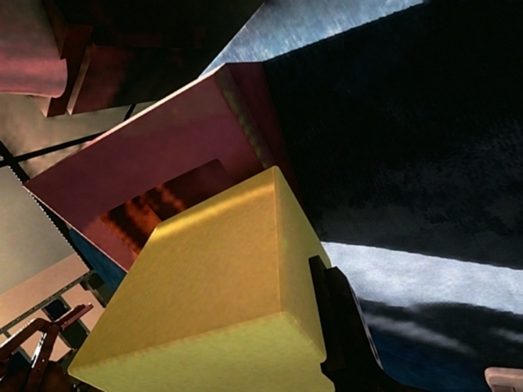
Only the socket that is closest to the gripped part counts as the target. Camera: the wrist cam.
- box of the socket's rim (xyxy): [93, 156, 282, 295]
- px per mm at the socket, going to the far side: 1.3
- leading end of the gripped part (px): (247, 243)
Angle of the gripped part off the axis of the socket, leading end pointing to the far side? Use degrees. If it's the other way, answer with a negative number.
-1
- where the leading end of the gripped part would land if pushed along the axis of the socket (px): (247, 240)
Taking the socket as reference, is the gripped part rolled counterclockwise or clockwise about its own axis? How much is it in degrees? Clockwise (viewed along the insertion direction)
counterclockwise, 2 degrees
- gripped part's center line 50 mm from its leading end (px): (240, 334)
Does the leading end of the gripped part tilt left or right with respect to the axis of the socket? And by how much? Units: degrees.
right, 3 degrees
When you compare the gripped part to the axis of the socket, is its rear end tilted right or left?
left
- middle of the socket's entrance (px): (195, 239)
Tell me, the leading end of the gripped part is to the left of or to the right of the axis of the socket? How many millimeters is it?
right, 29 mm
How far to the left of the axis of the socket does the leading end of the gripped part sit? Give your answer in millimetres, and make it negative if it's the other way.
-29
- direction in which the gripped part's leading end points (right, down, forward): [0.01, -0.54, 0.84]
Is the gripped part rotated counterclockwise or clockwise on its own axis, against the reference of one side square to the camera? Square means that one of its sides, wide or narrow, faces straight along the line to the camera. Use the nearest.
counterclockwise
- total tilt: 3 degrees
